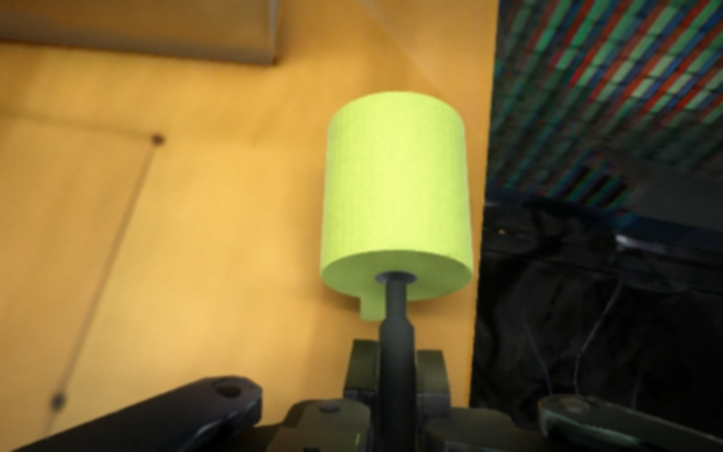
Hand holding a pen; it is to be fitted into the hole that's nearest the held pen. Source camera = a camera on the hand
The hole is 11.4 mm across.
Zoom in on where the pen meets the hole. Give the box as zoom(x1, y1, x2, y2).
zoom(310, 240, 460, 390)
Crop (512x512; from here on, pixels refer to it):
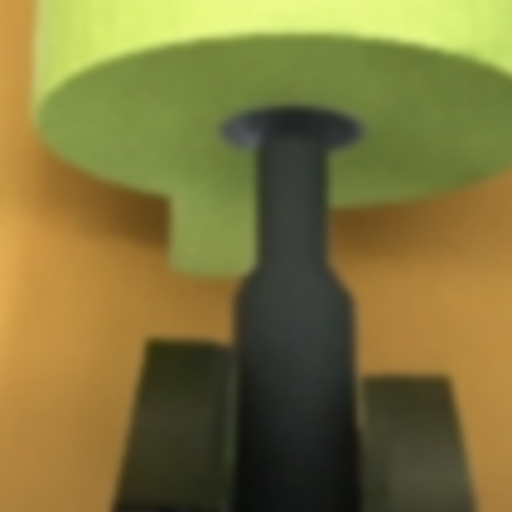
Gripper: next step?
Move the pen 2.0 mm away from the viewer. Then slide it straight in.
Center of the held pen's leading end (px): (291,149)
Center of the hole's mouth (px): (292,131)
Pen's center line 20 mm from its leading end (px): (292,390)
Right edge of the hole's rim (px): (360,131)
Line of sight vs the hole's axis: 70 degrees
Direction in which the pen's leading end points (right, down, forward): [0.02, -0.90, 0.44]
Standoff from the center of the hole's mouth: 2.3 mm
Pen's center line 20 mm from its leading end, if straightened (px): (292,391)
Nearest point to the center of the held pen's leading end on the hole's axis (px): (292,157)
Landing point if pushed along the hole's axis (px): (291,123)
